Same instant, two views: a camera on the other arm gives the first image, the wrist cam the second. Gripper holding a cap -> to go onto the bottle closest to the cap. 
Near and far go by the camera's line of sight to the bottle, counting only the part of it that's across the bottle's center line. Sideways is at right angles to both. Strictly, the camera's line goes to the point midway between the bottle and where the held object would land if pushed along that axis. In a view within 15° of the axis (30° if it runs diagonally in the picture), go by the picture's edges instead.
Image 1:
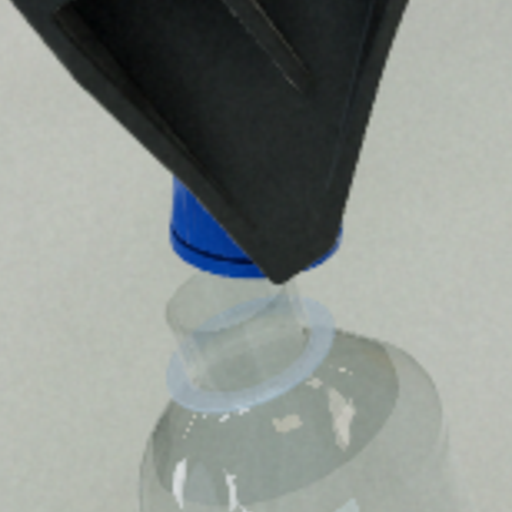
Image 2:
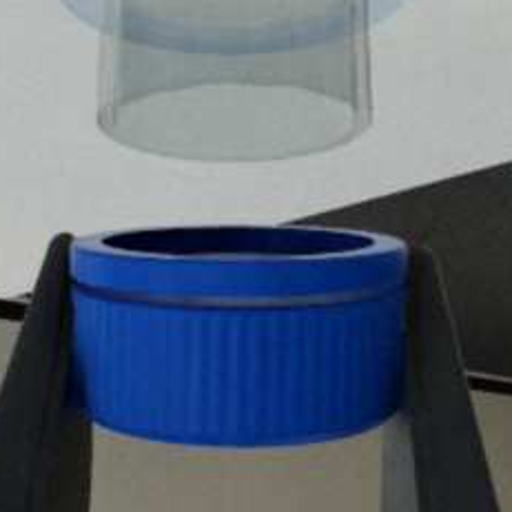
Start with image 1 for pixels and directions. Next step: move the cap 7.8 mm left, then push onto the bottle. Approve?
Not yet. Swing the cap's rear end 19.2° left, pivoting on its leading end. Then make that move, and push it straight on.
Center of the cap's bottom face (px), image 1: (255,236)
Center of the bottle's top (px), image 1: (228,293)
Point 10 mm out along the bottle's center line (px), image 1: (211,247)
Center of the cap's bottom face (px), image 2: (237,240)
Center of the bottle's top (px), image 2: (233,123)
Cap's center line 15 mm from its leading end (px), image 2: (237,405)
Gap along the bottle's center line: 8.6 mm
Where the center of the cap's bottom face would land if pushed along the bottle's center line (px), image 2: (236,149)
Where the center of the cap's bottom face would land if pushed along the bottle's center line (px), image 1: (269,276)
